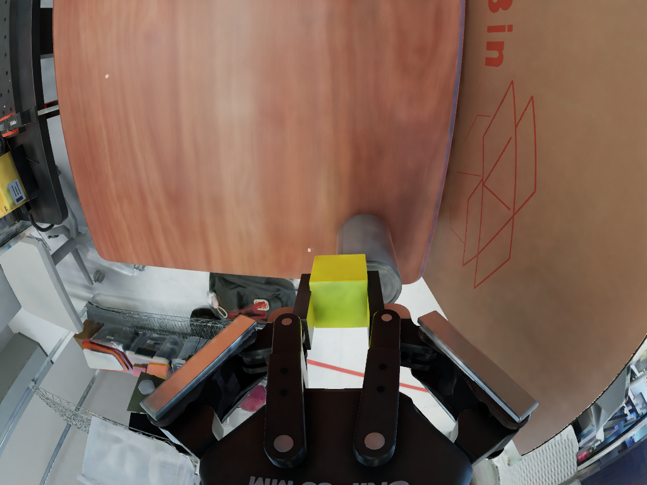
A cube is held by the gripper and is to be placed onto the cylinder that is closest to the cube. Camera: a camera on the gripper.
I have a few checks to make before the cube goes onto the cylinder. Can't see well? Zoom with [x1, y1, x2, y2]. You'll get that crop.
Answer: [220, 140, 420, 340]
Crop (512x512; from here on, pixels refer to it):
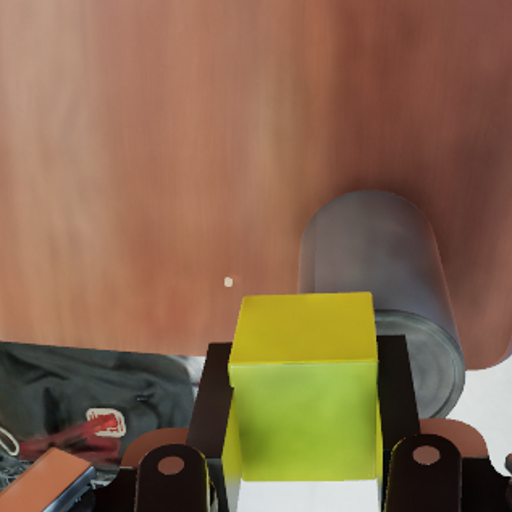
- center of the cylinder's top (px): [379, 381]
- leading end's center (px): [310, 350]
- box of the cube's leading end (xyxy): [242, 290, 372, 405]
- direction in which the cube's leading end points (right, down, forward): [0.08, -0.43, 0.90]
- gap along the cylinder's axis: 5 mm
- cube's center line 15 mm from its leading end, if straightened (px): [308, 393]
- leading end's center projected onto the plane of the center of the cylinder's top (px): [310, 337]

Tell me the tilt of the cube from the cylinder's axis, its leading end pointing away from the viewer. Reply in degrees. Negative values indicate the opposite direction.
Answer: +6.6

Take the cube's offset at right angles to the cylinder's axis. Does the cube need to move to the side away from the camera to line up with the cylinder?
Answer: Yes

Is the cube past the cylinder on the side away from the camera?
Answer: No

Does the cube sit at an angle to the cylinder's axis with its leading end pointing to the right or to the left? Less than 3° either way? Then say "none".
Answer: none
